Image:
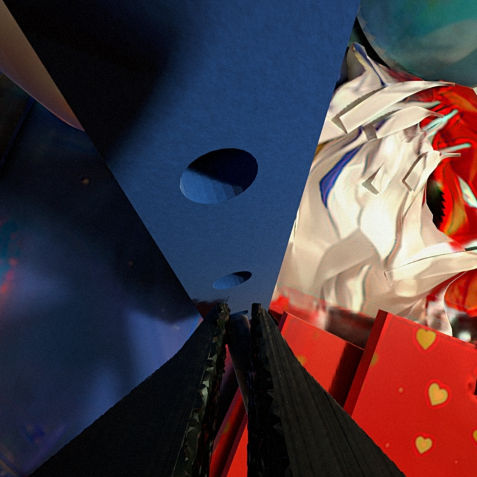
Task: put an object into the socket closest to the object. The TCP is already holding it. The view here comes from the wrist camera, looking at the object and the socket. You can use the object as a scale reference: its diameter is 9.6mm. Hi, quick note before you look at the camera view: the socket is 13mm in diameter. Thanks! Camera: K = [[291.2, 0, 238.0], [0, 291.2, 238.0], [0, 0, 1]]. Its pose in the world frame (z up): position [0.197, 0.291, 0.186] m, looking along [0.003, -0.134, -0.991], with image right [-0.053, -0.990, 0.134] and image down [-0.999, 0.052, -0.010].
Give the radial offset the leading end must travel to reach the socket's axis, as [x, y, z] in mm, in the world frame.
[8.3, -0.6, 15.2]

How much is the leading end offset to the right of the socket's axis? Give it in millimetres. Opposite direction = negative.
-3.4

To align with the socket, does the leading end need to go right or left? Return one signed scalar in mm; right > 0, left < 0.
+3.4

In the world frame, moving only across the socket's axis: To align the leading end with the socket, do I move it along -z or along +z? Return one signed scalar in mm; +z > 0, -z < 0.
+15.2

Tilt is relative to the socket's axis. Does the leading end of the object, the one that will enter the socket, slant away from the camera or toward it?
toward

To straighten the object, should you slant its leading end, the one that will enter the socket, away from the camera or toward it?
away

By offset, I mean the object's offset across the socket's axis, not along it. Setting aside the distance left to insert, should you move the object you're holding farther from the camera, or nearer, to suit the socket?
Nearer

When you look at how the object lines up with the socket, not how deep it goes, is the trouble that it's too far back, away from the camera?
Yes

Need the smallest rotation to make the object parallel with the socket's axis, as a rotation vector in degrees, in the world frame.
[-4, 17, 0]
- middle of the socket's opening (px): [232, 280]
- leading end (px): [232, 314]
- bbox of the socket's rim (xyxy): [212, 271, 251, 289]
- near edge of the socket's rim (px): [230, 273]
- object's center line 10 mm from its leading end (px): [240, 341]
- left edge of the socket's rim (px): [212, 286]
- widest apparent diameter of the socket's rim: 41 px
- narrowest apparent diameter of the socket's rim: 13 px
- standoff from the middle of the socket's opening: 6.4 mm
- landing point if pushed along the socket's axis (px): [227, 297]
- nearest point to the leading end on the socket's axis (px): [238, 299]
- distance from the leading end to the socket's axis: 17.3 mm
